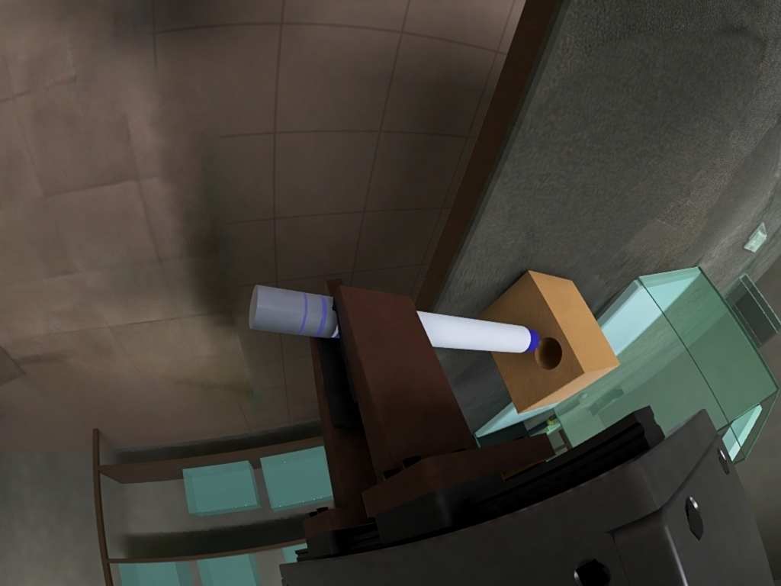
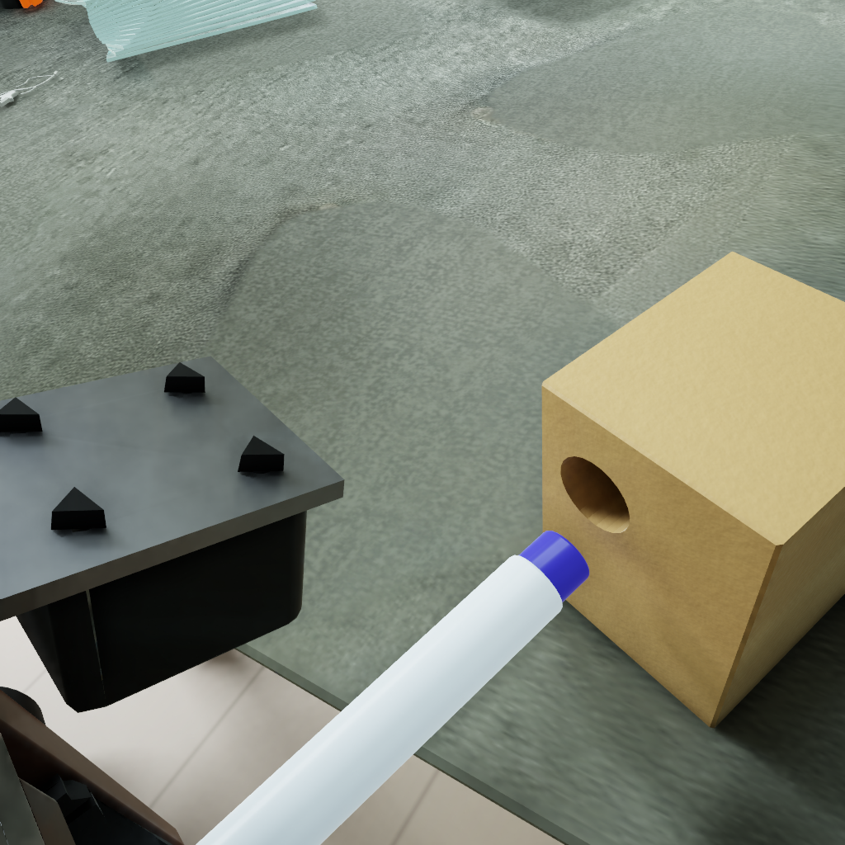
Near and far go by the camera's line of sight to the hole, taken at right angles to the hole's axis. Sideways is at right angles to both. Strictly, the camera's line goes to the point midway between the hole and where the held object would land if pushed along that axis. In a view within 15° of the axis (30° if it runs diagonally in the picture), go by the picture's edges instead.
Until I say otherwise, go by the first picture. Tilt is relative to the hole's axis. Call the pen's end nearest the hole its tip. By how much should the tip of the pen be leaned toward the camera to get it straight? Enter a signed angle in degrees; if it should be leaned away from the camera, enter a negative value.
-4°

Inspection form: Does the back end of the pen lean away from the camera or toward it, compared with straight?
The back end leans 4° away from the camera.

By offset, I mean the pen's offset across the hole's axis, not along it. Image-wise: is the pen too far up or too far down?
Too far up

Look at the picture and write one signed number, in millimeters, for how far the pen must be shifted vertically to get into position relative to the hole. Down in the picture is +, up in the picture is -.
+7 mm

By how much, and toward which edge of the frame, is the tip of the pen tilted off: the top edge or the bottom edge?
5° toward the bottom edge

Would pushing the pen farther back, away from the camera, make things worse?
Yes
